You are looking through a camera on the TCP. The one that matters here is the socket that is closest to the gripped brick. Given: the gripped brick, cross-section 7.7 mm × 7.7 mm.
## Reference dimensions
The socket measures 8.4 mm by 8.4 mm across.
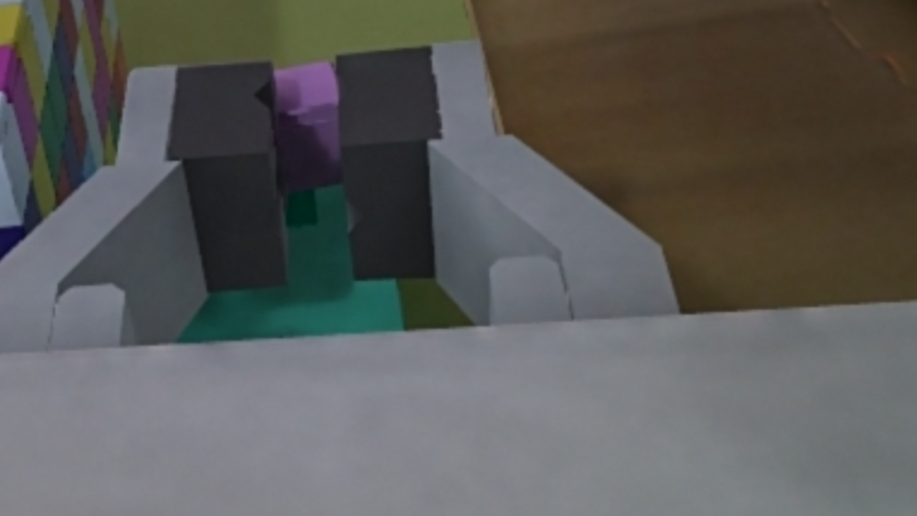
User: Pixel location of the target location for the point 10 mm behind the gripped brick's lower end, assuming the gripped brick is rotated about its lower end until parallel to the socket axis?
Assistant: [305, 91]

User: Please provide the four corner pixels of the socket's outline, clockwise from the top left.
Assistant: [245, 186], [313, 179], [317, 225], [246, 232]

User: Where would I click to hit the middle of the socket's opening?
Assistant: [280, 205]

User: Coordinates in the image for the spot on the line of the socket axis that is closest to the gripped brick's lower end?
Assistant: [269, 120]

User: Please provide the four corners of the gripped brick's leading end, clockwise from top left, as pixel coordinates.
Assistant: [273, 148], [341, 135], [356, 182], [285, 195]

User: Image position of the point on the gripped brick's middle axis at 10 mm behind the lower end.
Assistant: [305, 96]

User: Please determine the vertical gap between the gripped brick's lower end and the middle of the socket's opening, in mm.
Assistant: 13 mm

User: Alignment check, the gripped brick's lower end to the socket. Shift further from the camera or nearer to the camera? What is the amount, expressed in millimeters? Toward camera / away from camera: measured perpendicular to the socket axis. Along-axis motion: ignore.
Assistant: further, 9 mm

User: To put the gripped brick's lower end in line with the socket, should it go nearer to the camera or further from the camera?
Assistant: further

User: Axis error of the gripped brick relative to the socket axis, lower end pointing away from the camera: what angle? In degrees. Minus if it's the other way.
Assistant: 4.4

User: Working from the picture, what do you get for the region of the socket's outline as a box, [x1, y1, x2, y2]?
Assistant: [245, 179, 317, 232]

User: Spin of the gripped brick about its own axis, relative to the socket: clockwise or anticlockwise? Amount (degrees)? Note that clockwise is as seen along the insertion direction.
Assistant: anticlockwise, 7.0 degrees

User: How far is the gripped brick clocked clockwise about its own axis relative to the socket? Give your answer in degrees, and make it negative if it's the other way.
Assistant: -7.0

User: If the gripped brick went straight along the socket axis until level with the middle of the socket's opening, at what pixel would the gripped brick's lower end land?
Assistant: [324, 251]

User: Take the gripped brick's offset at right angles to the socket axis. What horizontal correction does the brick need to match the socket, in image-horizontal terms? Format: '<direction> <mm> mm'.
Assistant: left 4 mm

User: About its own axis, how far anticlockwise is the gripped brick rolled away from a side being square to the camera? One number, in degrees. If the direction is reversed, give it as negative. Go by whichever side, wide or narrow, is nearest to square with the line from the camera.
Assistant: 5.8

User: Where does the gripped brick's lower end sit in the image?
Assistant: [314, 165]

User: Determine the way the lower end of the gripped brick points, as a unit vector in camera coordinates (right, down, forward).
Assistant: [0.15, 0.76, 0.63]

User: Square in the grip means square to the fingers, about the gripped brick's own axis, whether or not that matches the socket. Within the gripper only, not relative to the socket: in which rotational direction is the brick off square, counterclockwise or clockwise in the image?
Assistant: Counterclockwise
